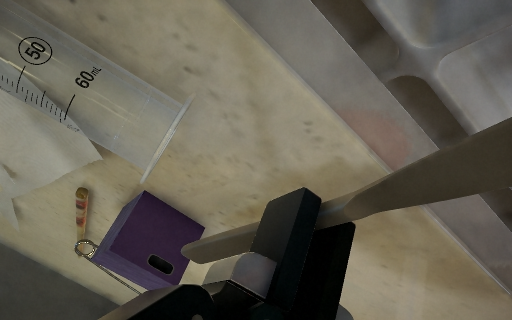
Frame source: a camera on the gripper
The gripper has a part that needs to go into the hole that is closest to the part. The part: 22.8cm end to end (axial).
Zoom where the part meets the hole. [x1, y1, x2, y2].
[110, 180, 240, 310]
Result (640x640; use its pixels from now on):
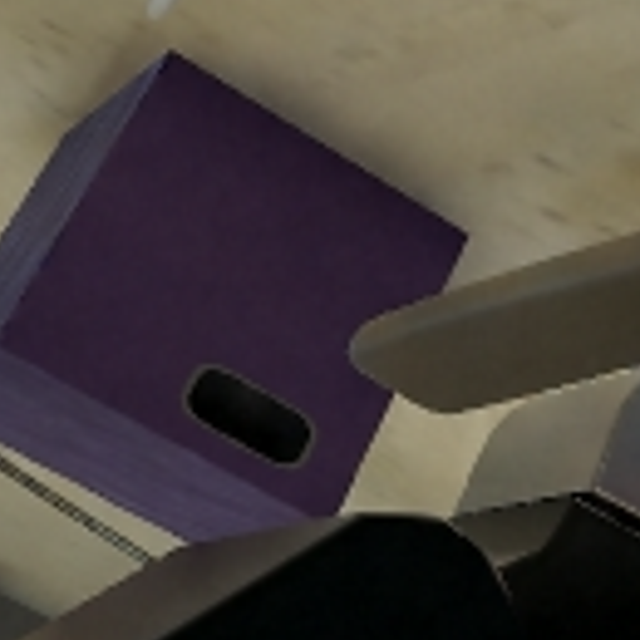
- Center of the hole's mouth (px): (250, 416)
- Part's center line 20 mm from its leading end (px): (478, 347)
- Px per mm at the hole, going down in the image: 8.6
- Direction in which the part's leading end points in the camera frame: [-0.54, 0.32, 0.78]
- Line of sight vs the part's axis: 25°
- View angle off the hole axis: 20°
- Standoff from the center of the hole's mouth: 30.7 mm
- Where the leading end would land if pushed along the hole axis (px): (293, 402)

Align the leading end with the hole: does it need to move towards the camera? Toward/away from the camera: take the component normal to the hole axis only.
Yes

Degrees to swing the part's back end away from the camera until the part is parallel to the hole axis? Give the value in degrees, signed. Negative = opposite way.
0
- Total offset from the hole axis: 5.5 mm
